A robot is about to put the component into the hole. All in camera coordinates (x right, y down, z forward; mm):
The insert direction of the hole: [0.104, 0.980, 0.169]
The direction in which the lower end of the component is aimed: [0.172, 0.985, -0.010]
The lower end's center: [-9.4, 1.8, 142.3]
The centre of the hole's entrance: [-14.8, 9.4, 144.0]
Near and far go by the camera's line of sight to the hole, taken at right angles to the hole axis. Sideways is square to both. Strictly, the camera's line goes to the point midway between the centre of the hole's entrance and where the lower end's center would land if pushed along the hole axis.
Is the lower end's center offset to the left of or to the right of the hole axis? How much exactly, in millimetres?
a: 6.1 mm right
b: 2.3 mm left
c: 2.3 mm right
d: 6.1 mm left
a

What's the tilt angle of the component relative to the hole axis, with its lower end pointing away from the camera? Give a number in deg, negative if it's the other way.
-10.6

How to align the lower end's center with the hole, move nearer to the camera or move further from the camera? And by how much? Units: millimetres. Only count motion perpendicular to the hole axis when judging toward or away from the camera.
Further, 1.0 mm

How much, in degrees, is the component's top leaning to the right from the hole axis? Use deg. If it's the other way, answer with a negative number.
-2.9
